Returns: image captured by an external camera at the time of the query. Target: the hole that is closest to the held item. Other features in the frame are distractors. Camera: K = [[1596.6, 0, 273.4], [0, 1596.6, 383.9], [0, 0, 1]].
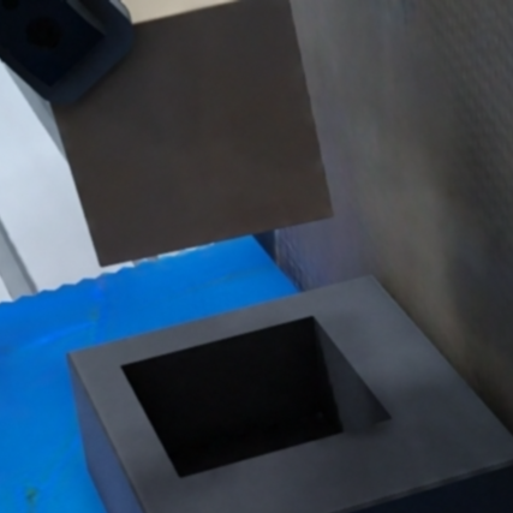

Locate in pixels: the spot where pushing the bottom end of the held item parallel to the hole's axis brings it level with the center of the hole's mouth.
[235, 392]
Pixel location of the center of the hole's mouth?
[251, 391]
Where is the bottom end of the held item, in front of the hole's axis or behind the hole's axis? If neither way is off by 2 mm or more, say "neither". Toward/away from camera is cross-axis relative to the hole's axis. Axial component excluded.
neither
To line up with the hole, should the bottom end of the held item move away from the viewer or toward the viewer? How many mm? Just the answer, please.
0 mm
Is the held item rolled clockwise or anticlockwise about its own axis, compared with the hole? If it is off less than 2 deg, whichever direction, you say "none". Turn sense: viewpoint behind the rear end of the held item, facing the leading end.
clockwise
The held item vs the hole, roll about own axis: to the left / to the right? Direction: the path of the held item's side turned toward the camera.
left
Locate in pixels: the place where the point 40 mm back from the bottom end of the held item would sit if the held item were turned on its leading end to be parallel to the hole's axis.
[190, 11]
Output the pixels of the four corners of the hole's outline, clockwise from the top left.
[119, 365], [313, 315], [392, 418], [179, 478]
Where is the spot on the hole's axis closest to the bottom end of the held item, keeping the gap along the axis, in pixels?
[228, 189]
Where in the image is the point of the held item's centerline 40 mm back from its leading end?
[167, 15]
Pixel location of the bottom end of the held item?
[211, 190]
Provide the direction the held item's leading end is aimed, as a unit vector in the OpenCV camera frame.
[0.20, 0.81, 0.54]
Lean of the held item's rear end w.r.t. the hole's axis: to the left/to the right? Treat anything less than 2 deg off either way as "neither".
left
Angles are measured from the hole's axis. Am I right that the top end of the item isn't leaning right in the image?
Yes
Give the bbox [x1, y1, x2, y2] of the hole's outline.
[119, 315, 392, 478]
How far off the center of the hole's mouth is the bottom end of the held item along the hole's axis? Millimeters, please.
52 mm
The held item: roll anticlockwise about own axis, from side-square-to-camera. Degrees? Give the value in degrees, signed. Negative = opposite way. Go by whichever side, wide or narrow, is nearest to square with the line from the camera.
-4
